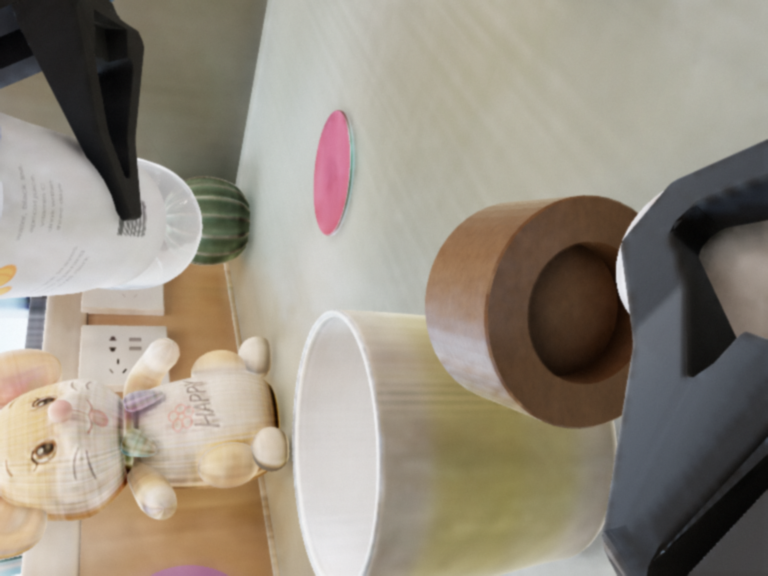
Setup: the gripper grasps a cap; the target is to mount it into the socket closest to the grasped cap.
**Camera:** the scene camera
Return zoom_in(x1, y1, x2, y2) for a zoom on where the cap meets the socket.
zoom_in(338, 30, 768, 460)
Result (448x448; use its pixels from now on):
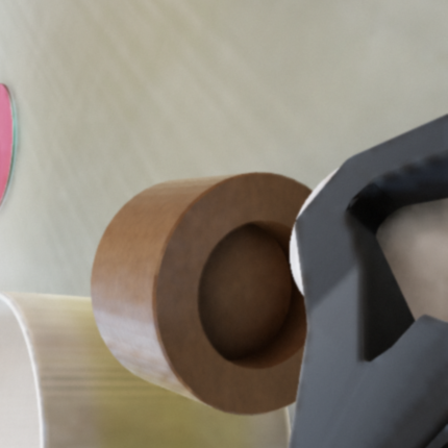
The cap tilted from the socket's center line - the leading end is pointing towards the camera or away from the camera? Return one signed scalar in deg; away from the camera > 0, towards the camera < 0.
17
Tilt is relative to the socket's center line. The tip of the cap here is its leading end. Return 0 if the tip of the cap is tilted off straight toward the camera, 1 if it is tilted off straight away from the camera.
1
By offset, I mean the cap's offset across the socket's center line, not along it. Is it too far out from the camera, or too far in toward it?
Too far in toward the camera, 4.9 mm.
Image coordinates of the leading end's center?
[381, 240]
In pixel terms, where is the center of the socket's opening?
[261, 295]
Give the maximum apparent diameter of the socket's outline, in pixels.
149
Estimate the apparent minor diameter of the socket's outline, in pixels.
123
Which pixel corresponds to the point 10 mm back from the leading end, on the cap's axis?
[409, 261]
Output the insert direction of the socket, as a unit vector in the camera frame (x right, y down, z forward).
[-0.36, -0.06, 0.93]
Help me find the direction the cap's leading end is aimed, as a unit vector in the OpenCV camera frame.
[-0.04, -0.37, 0.93]
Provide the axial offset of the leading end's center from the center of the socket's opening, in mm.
37.2
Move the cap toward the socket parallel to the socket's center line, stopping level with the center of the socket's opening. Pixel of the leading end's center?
[248, 235]
